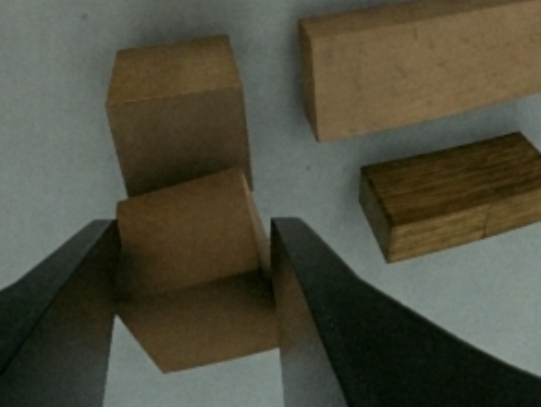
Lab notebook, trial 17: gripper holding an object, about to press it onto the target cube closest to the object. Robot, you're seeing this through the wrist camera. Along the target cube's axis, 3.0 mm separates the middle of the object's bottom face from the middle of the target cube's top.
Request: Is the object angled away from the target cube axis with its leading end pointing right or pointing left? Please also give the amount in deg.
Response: Left, 1 degree

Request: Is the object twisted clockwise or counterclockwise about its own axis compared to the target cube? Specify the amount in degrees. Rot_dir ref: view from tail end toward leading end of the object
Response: Counterclockwise, 11 degrees

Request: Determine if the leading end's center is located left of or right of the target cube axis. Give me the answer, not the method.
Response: Right

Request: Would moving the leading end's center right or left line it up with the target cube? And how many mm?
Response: Left, 2.3 mm

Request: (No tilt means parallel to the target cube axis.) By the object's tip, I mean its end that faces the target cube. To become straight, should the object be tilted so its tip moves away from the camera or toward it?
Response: It should be tilted so its tip moves away from the camera.

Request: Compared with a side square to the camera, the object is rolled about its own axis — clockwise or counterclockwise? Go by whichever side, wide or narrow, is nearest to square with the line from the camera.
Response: Counterclockwise

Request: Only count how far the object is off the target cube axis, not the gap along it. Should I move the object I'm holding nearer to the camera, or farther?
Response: I should move it nearer.

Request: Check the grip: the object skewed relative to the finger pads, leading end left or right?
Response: Left
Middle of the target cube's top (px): (183, 152)
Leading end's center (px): (197, 226)
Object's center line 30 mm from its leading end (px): (206, 328)
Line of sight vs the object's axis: 45 degrees
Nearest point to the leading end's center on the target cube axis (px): (183, 160)
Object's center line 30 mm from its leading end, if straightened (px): (203, 324)
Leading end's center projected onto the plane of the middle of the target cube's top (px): (196, 218)
